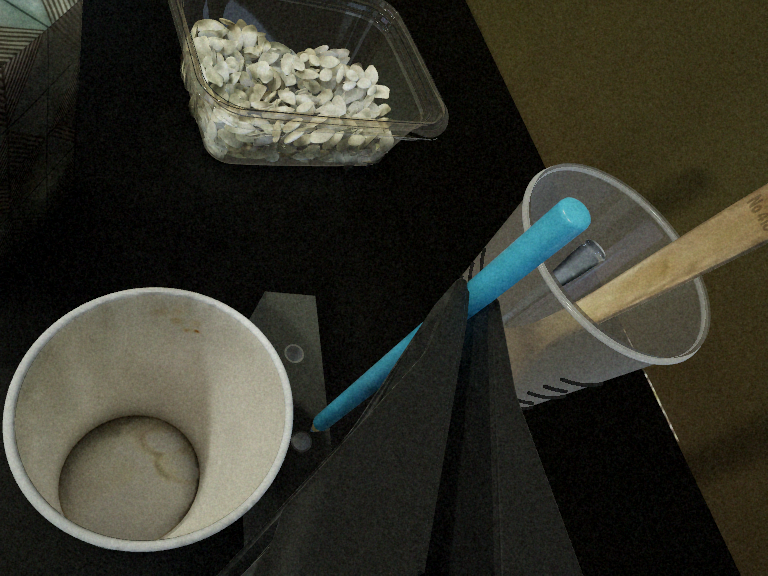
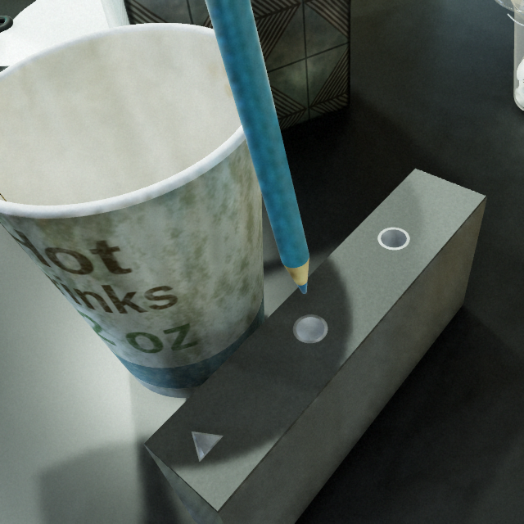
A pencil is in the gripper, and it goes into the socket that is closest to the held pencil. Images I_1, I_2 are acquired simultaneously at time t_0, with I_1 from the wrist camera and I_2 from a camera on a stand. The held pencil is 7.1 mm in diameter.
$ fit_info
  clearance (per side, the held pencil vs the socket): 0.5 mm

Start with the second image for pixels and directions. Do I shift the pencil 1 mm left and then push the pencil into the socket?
Not yet. That move goes the wrong way. Tilt the pencil's rear end 5.2 deg right, pivoting on its leading end. Move the pencil 1 mm right. Then slide it straight in.
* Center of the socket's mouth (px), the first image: (301, 441)
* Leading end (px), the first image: (311, 430)
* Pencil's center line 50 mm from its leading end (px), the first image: (350, 398)
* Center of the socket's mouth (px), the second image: (310, 328)
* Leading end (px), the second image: (304, 292)
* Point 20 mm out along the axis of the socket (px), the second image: (305, 284)
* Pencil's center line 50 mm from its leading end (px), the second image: (265, 142)
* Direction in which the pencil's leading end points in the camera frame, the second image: [0.21, 0.64, 0.74]
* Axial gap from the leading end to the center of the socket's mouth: 16 mm
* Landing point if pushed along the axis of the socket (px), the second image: (308, 327)
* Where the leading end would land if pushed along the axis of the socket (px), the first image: (299, 441)
